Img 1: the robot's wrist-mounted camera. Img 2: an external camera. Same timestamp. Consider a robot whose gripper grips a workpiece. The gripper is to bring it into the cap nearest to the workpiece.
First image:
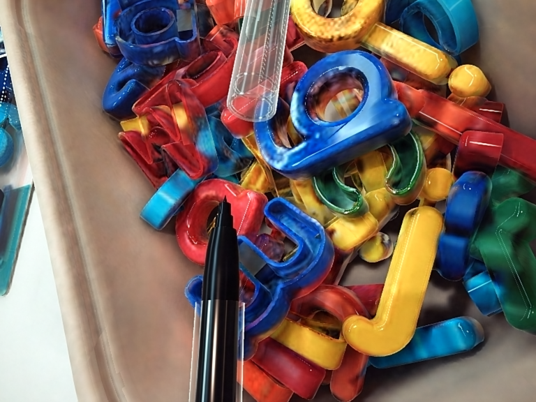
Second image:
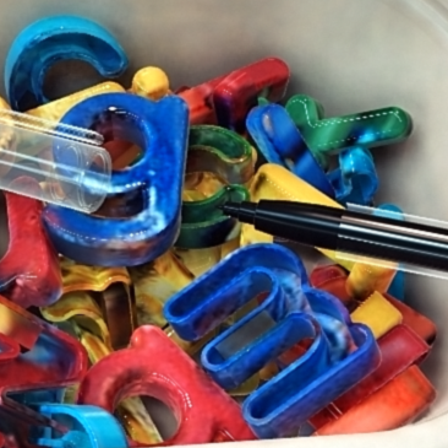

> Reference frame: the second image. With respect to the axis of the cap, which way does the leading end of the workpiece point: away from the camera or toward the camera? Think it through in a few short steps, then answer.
If it were straight, the workpiece would be seen about 72° from end-on
It's seen about 78° from end-on
Its rear end leans 78 - 72 = 6° away from the camera, so its leading end points toward the camera
Final answer: Toward
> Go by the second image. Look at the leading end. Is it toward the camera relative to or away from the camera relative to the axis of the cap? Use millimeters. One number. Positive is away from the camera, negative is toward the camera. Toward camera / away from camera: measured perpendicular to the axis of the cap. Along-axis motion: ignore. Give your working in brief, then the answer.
The second image: leading end at (212, 205), cap at (96, 181)
The first image: leading end at (225, 194), cap at (251, 108)
Let g be the gap along the axis, d the offset away from the second image's camera, and s the offset downward in the second image
s ≈ -0.8 mm
In the second image it looks 17.3 mm out along the axis: 0.91 g + 0.42 d = 17.3
In the first image it looks -2.1 mm across the axis (right is positive): 0.95 d - 0.32 s = -2.1
Solving: g = 20.2 mm, d = -2.5 mm
Final answer: -2.5
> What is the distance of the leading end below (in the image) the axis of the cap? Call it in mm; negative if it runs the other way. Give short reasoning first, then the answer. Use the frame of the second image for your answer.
Leading end at (212, 205), cap at (96, 181)
Gap along the axis ≈ 20.2 mm
Pushed straight in, it lands at (91, 174)
Its miss has a component of 5.4 px up in the image
Scale that way ≈ 6.5 px/mm
Offset = 5.4 / 6.5 = 0.8 mm
Final answer: -0.8
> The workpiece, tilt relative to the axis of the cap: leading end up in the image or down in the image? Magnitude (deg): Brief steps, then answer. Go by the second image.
Leading end at (212, 205)
30 mm back along its center line: (410, 243)
If it were straight, that would be at (405, 256)
The difference has a component of 13.6 px up in the image
At about 6.99 px/mm, that's 13.6 / 6.99 = 1.9 mm
Its rear end leans asin(1.9 / 30) = 4° that way, so its leading end points down in the image
Final answer: 4 degrees down
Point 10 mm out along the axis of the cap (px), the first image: (243, 151)
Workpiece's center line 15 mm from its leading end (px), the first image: (221, 275)
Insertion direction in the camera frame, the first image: [0.13, -0.93, 0.36]
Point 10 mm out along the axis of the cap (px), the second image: (155, 196)
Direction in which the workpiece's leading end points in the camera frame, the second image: [-0.97, -0.20, 0.13]
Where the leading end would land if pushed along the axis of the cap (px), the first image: (241, 102)
